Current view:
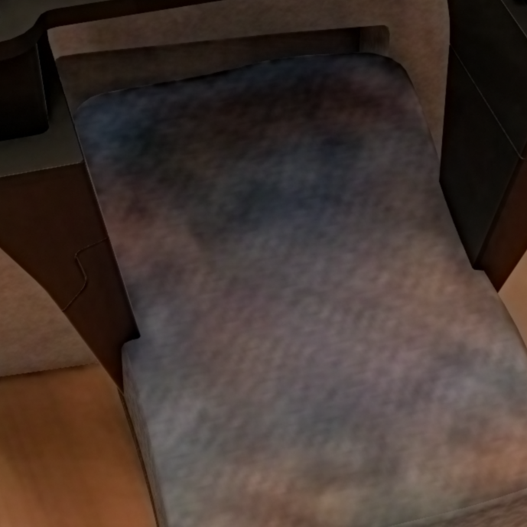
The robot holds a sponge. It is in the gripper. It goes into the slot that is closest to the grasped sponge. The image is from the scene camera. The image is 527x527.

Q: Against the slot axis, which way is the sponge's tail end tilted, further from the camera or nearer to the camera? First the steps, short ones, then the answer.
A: If it were straight, the sponge would be seen about 34° from end-on
It's seen about 46° from end-on
Its tail end leans 46 - 34 = 12° further from the camera, so its leading end points nearer to the camera
So: Further
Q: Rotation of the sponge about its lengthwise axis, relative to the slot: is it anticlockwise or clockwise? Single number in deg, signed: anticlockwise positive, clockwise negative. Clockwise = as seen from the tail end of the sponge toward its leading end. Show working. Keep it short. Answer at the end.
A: Across its leading end, its midline runs from (100, 134) to (359, 89)
Matched to the slot, that would run from (100, 126) to (358, 97)
So it's rolled about 5° anticlockwise
So: +5
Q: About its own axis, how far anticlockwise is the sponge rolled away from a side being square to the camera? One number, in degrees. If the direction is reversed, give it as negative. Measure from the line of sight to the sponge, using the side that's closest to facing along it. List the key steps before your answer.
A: Across its leading end, its midline runs from (100, 134) to (359, 89)
Square to the camera, that would run from (105, 153) to (357, 70)
So it's rolled about 12° clockwise
So: -12
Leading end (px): (232, 111)
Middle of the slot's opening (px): (225, 99)
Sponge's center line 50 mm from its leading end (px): (295, 299)
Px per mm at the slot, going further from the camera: 4.2
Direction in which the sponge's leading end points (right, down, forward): [-0.30, -0.72, 0.63]
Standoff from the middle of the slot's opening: 4.8 mm
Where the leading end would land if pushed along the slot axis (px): (226, 99)
